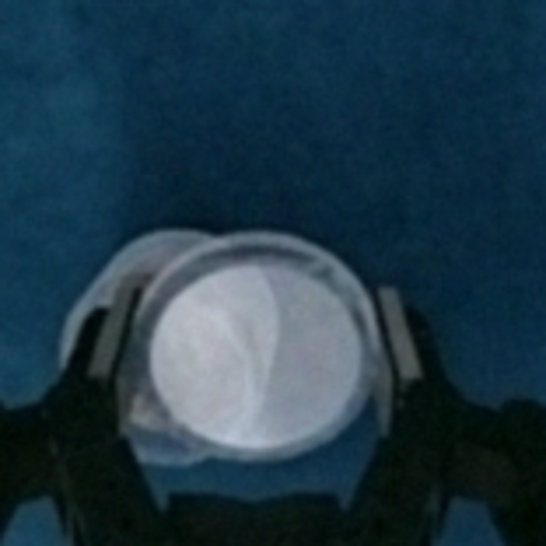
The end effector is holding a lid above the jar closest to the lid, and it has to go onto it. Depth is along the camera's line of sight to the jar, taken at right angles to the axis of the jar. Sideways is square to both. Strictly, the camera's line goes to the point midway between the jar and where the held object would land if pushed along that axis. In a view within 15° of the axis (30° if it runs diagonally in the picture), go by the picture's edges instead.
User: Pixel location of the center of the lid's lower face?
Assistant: [255, 342]
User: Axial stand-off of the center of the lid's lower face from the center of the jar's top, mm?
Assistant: 9.7 mm
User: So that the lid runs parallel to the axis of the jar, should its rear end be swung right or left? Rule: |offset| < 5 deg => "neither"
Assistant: left
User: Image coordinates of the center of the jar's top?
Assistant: [155, 380]
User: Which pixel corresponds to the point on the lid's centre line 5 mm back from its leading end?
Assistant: [255, 354]
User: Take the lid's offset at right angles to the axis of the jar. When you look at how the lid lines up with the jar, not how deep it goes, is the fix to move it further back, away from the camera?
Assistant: Yes
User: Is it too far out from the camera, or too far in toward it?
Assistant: Too far in toward the camera, 29.8 mm.
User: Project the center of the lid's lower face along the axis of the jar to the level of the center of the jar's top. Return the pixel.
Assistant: [261, 321]
